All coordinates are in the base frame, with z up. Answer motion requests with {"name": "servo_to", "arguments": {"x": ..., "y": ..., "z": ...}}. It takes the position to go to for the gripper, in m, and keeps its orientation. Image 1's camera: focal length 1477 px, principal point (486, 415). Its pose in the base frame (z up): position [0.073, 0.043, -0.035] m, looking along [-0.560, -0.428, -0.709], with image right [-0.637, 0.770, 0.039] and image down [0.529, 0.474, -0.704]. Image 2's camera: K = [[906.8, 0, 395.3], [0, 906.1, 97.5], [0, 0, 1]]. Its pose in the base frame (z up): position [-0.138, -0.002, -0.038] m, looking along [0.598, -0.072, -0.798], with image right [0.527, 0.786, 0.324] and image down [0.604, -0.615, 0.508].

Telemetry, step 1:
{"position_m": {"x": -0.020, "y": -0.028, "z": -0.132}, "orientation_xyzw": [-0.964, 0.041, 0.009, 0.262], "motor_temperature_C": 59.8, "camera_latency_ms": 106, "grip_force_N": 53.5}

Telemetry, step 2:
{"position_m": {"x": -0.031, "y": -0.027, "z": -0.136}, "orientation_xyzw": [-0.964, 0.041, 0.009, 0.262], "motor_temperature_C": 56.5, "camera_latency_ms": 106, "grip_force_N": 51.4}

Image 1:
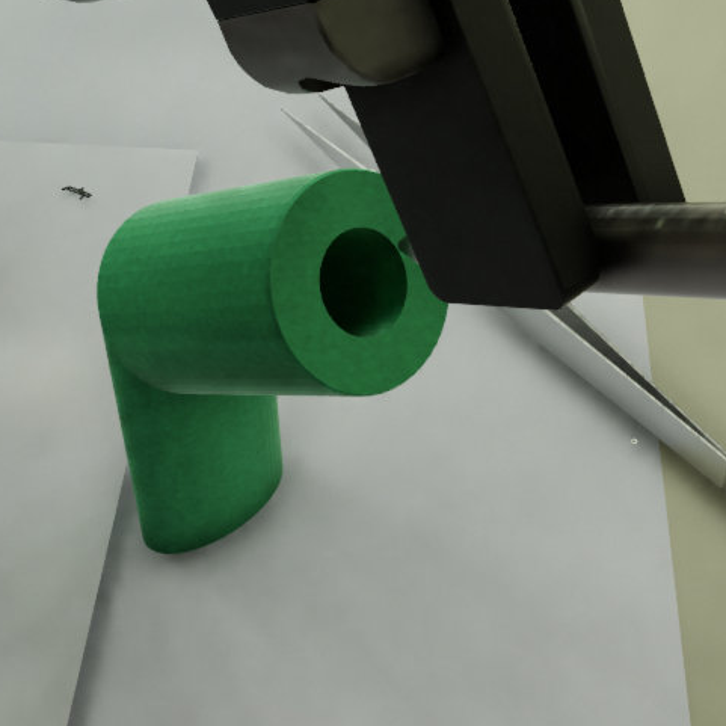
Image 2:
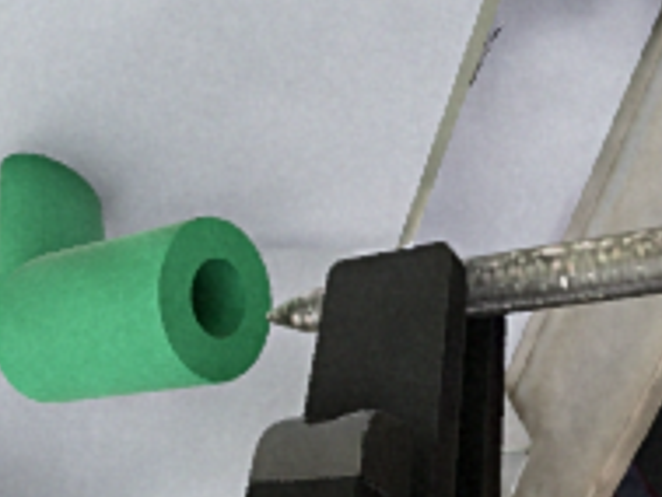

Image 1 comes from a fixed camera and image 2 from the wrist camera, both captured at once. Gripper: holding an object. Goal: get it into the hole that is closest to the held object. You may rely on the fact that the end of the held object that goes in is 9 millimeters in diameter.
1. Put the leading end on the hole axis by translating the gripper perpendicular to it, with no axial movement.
{"name": "servo_to", "arguments": {"x": -0.032, "y": -0.024, "z": -0.140}}

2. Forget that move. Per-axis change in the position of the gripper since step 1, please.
{"x": -0.011, "y": 0.001, "z": -0.004}

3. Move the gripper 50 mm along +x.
{"name": "servo_to", "arguments": {"x": 0.019, "y": -0.027, "z": -0.136}}
